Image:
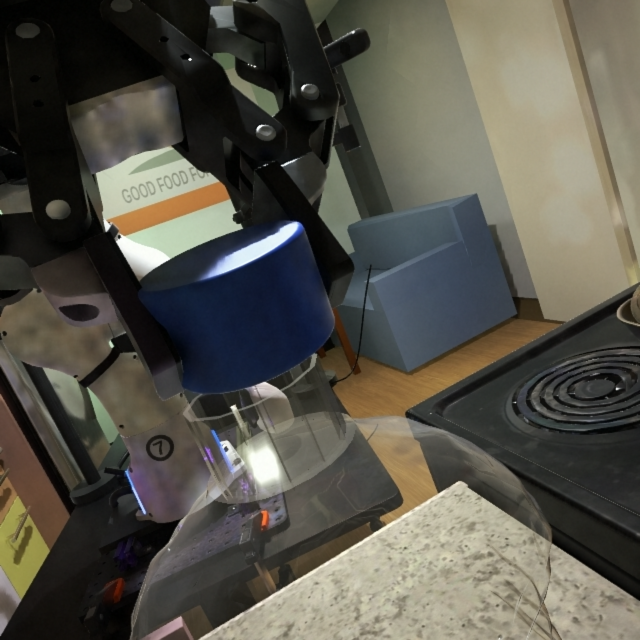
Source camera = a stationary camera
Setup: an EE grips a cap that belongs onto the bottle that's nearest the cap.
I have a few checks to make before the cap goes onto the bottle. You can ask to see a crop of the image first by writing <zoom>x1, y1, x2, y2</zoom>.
<zoom>100, 200, 430, 530</zoom>
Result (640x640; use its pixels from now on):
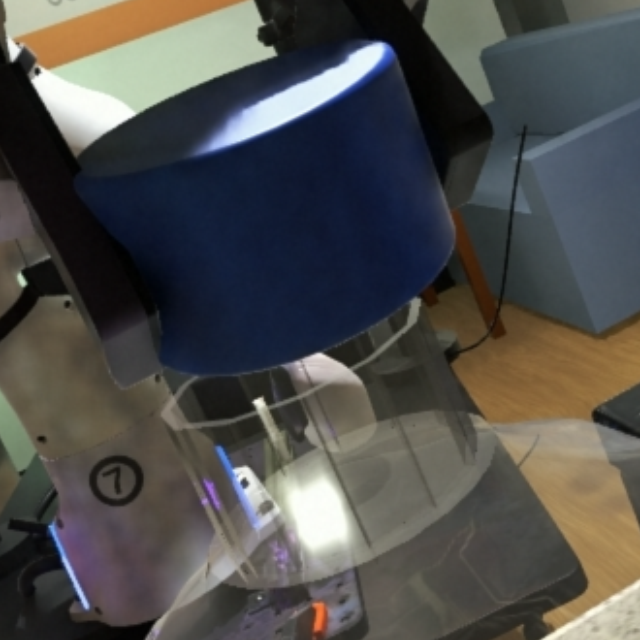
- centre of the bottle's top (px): [292, 355]

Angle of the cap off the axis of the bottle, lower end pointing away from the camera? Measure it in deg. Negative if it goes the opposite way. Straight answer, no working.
10

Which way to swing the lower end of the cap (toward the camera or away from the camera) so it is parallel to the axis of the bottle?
toward
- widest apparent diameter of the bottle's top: 283 px
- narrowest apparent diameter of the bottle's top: 74 px
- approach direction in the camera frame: [0.37, 0.91, 0.20]
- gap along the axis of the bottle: 7 mm
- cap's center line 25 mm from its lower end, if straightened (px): [227, 108]

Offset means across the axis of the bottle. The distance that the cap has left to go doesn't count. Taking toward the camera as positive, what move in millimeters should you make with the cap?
2 mm

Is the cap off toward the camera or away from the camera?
away from the camera
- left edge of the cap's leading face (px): [153, 353]
